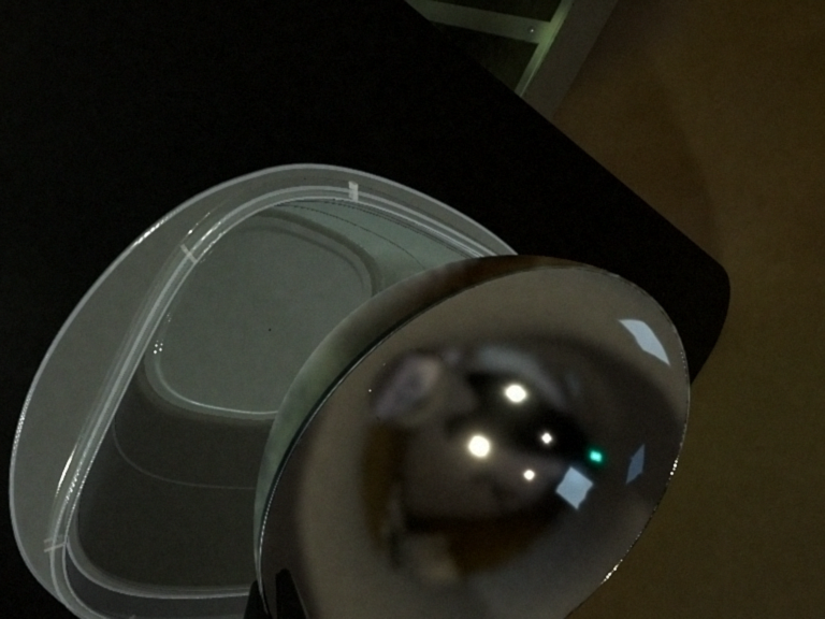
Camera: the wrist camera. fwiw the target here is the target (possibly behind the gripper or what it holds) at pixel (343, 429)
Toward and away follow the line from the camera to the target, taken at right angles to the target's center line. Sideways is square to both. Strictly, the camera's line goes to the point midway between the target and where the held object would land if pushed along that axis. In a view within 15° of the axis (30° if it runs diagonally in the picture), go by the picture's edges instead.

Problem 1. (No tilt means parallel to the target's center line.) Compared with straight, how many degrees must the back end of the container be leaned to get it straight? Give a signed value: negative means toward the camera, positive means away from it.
+8.4°
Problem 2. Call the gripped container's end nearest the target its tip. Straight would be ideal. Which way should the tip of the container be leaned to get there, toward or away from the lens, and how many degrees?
Toward the lens, 8.4°
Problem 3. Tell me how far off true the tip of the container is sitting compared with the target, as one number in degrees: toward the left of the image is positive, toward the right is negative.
-2.9°
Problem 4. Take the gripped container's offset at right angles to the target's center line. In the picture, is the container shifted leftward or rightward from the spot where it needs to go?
It's shifted rightward.
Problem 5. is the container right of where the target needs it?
yes
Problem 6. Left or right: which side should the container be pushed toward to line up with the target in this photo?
left
